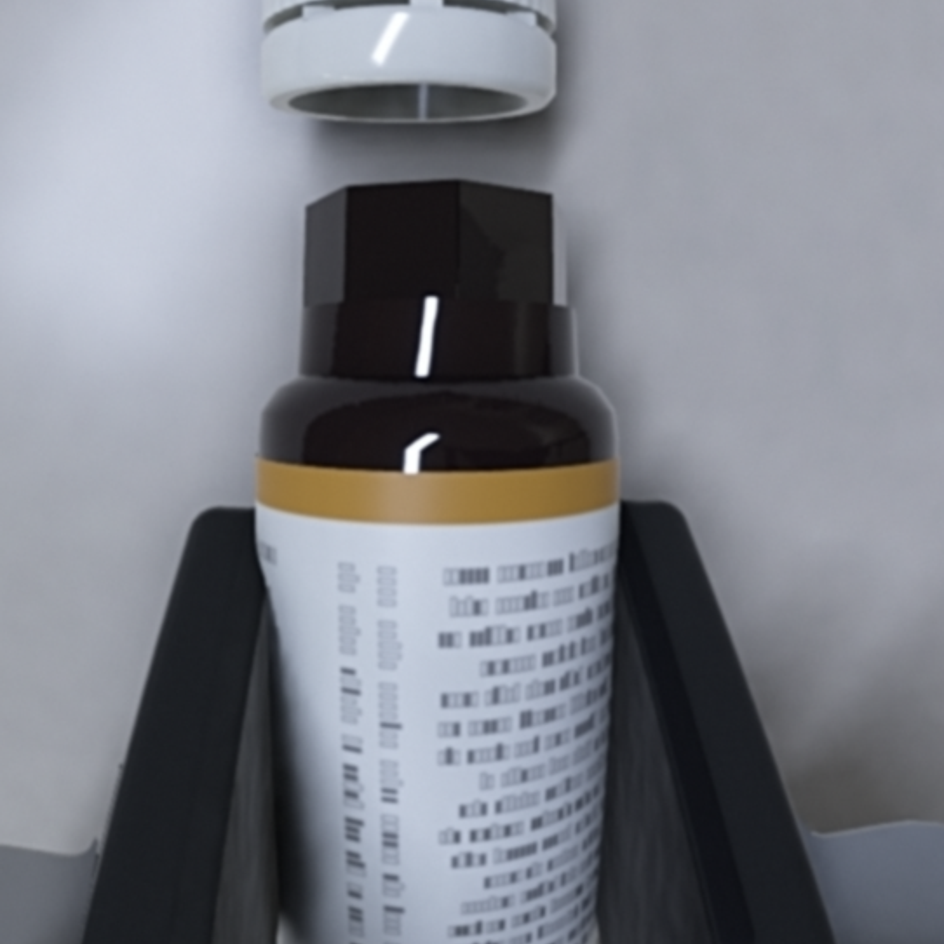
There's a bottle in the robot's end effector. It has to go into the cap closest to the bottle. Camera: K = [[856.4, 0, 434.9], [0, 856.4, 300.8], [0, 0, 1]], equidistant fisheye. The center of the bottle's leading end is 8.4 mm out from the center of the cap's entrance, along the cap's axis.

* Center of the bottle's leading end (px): (437, 209)
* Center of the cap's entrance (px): (408, 103)
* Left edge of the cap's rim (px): (288, 105)
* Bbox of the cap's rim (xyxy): [288, 82, 529, 119]
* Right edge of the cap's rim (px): (528, 105)
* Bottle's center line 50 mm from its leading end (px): (436, 887)
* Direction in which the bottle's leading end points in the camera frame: [0.00, -1.00, 0.10]
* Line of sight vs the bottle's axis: 78 degrees
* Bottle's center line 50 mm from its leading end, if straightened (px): (436, 825)
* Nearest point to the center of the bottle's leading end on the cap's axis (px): (408, 211)
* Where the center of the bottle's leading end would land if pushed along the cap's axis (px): (437, 87)

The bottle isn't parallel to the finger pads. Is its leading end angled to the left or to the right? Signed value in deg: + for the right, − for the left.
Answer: -1

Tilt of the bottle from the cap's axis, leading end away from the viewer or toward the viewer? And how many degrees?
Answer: Away, 10 degrees

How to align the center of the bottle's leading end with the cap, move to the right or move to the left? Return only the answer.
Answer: Left

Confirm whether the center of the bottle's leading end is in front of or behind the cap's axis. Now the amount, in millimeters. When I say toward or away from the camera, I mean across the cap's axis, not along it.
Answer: In front, 7 mm
